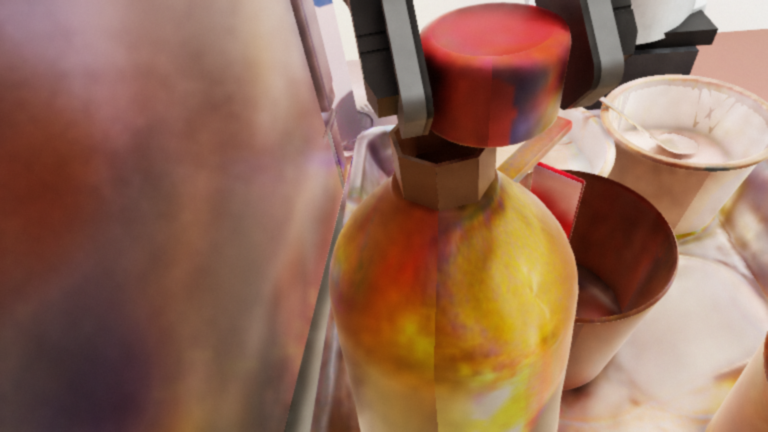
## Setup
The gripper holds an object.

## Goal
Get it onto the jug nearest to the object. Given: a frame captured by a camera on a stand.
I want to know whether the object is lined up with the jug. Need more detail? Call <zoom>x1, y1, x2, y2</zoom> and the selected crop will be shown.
<zoom>360, 0, 670, 310</zoom>
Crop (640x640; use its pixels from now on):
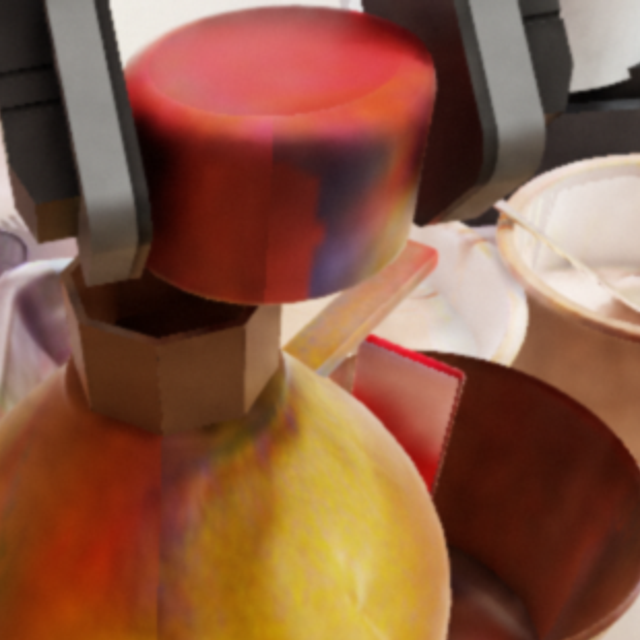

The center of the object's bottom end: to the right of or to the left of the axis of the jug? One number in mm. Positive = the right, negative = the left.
12.6

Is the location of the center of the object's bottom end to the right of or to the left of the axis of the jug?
right

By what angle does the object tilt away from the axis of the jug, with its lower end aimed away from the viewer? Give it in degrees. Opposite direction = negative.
-1
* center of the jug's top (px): [168, 272]
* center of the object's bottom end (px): [263, 226]
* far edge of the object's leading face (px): [258, 156]
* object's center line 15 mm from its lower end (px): [267, 116]
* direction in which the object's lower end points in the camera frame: [0.13, 0.69, 0.71]
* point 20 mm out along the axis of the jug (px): [160, 137]
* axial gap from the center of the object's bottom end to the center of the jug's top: 6.2 mm
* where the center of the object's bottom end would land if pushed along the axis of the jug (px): [262, 265]
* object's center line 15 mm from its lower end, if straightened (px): [267, 117]
